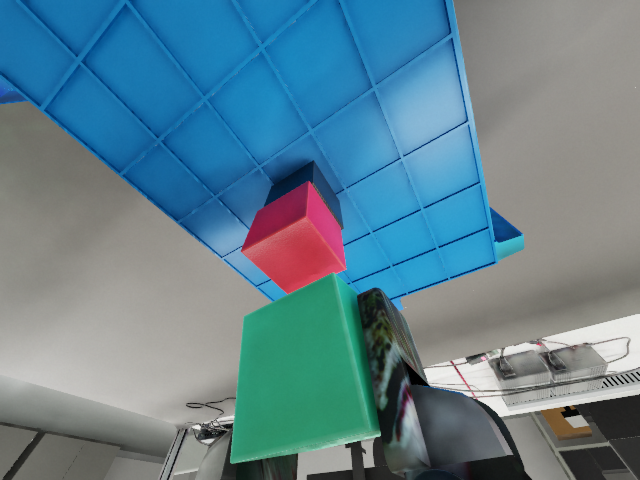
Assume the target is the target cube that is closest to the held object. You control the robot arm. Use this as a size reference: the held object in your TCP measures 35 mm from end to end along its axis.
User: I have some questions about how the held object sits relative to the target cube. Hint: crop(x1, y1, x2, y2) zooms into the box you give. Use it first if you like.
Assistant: crop(190, 130, 540, 480)
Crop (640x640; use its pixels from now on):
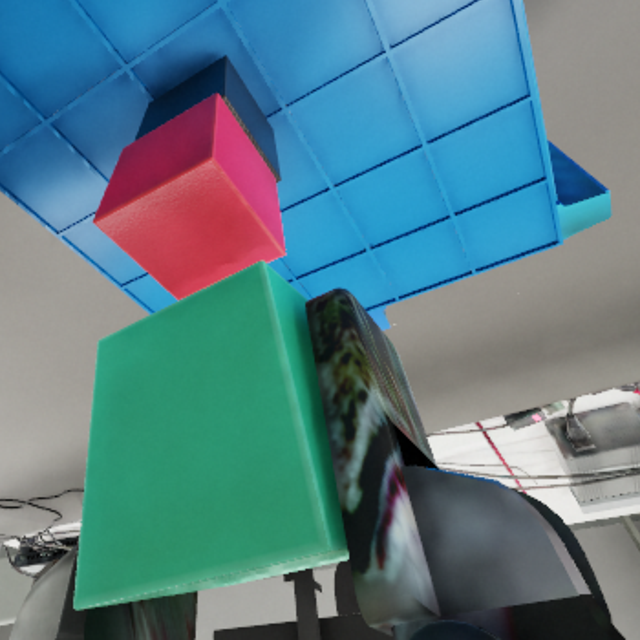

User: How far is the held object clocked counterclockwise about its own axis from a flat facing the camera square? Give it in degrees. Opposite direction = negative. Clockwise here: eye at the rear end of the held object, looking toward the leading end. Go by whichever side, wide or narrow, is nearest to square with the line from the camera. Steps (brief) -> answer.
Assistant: Across its leading end, its midline runs from (160, 365) to (309, 299)
Square to the camera, that would run from (140, 349) to (317, 320)
So it's rolled about 30° counterclockwise
Answer: 30

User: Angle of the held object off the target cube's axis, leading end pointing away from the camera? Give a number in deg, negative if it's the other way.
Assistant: -8

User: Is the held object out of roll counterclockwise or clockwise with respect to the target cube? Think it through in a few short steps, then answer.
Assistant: Across its leading end, its midline runs from (160, 365) to (309, 299)
Matched to the target cube, that would run from (158, 364) to (310, 300)
So it's rolled about 2° counterclockwise
Answer: counterclockwise

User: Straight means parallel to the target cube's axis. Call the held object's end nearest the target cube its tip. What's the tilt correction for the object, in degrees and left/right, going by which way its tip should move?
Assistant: 9° right

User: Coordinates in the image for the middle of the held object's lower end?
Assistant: (230, 334)

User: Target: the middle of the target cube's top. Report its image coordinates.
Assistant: (192, 239)

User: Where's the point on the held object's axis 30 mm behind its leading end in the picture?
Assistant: (257, 528)

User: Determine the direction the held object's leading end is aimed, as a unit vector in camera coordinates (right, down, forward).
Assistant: [-0.15, -0.71, 0.69]

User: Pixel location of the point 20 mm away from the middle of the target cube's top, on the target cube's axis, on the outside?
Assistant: (184, 304)

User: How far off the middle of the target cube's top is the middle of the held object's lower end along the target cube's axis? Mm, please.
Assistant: 27.8 mm

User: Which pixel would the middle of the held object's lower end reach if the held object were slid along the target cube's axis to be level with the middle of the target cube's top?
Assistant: (230, 237)
